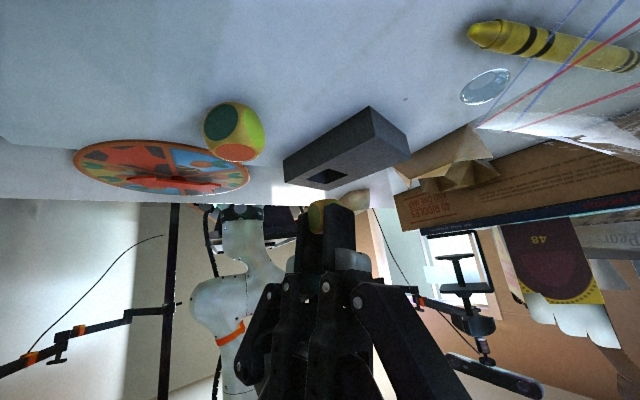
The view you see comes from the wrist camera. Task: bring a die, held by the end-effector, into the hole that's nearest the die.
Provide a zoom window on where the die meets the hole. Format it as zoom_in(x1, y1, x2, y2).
zoom_in(280, 130, 380, 230)
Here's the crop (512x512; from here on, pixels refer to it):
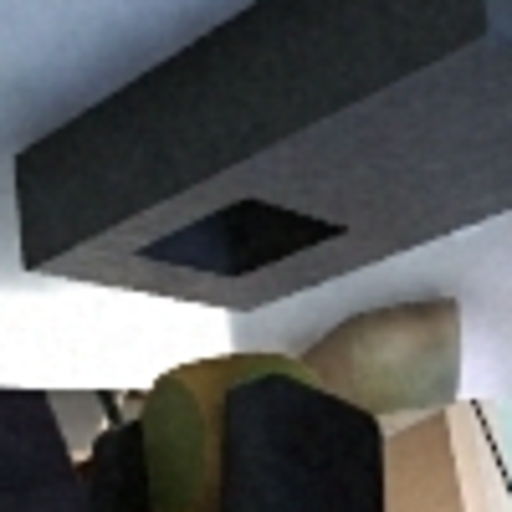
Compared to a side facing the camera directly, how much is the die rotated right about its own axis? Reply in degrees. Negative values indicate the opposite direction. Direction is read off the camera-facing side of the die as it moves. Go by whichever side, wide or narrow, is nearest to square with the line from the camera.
34.0
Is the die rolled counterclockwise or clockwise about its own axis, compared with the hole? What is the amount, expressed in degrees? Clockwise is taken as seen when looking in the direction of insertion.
Counterclockwise, 14.8 deg
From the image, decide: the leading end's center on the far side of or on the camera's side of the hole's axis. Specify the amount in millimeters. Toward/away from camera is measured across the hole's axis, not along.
Far side, 0.4 mm
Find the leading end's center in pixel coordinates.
(227, 372)
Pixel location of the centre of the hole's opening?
(240, 241)
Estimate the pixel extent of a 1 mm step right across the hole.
7.6
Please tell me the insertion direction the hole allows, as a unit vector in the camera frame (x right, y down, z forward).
[-0.12, -0.96, 0.25]
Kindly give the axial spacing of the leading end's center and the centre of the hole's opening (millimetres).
17.1 mm
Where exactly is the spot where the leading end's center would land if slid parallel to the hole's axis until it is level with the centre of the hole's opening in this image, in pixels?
(210, 246)
